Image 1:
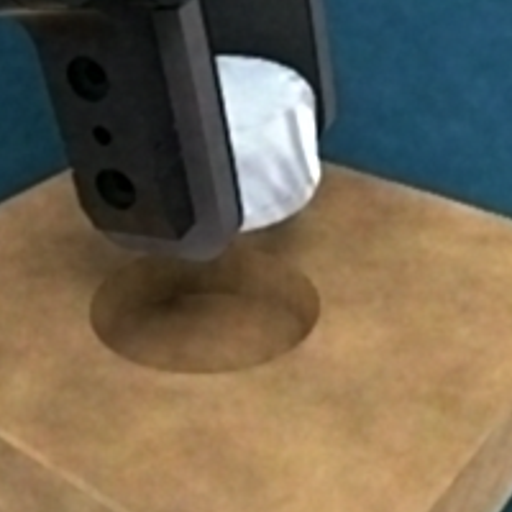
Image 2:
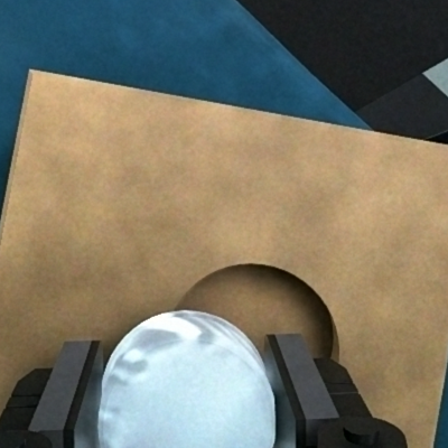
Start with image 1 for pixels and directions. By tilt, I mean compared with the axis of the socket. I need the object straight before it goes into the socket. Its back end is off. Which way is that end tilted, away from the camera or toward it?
Toward the camera.

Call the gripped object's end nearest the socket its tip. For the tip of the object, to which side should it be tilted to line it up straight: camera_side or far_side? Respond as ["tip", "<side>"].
["tip", "camera_side"]

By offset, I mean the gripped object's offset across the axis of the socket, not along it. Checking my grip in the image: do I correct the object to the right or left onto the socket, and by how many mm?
Left, 3.5 mm

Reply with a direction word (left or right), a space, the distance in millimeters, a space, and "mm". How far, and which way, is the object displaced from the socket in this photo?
right 3.5 mm

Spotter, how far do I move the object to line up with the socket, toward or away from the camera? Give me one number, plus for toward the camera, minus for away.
+13.1 mm

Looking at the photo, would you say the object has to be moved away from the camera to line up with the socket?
No

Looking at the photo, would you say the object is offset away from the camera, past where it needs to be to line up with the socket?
Yes
